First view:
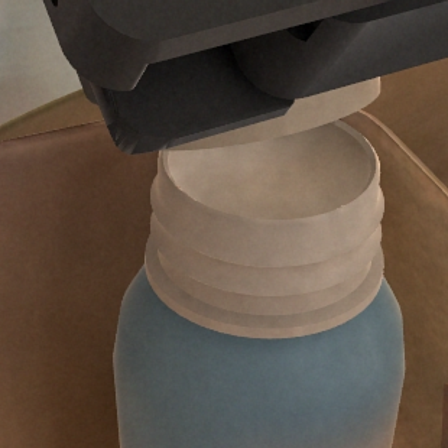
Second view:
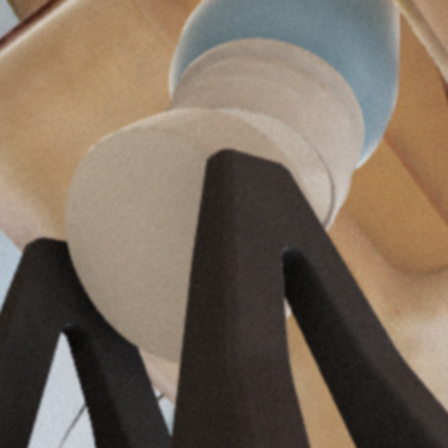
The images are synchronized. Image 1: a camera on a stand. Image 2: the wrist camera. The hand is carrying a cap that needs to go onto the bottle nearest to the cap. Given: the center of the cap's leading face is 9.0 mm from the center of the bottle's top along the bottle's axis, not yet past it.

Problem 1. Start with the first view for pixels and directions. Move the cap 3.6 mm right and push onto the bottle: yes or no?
No. Swing the cap's back end 13 deg right and 18 deg closer to the camera, pivoting on its leading end. Then make that move, and push it straight on.
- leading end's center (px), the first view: [248, 110]
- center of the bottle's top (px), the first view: [270, 158]
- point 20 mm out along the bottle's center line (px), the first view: [275, 45]
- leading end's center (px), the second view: [208, 224]
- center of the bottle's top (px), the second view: [241, 188]
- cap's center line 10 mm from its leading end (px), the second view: [175, 245]
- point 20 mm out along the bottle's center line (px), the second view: [210, 264]
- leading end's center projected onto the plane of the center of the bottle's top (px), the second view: [222, 192]
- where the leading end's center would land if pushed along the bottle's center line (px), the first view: [246, 160]
